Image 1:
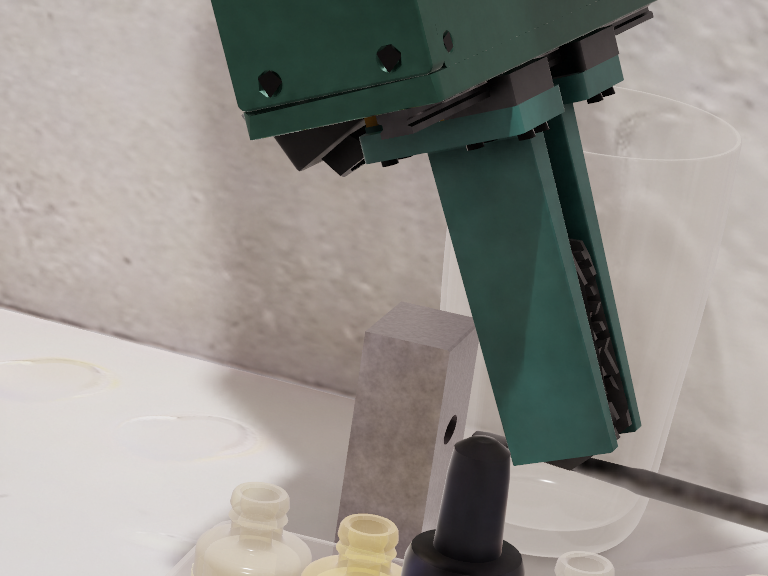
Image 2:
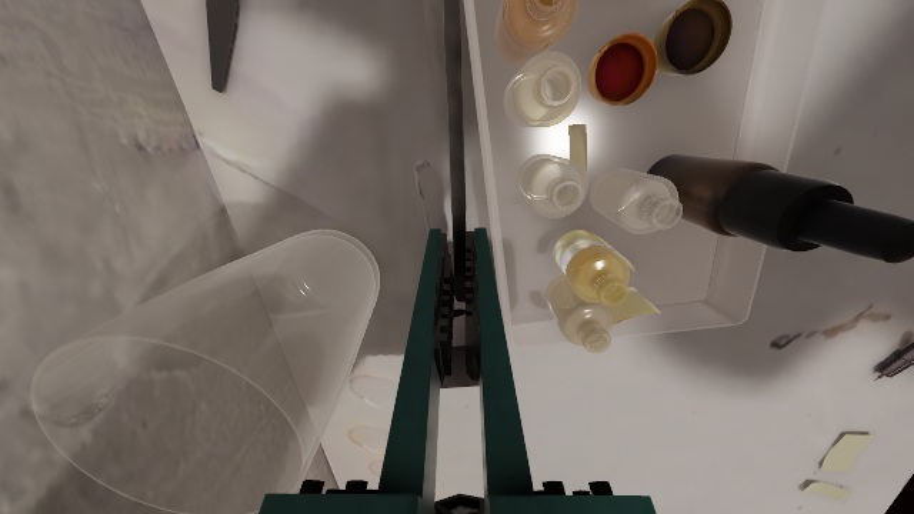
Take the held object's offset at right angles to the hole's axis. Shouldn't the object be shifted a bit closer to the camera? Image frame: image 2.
No

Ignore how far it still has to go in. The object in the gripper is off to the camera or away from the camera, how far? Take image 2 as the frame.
To the camera, 3 mm.

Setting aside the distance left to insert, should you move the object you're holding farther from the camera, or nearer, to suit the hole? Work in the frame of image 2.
Farther

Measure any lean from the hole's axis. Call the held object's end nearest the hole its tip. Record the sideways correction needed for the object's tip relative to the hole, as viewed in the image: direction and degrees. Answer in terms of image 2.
Right, 7°

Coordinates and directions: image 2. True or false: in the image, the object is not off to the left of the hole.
True
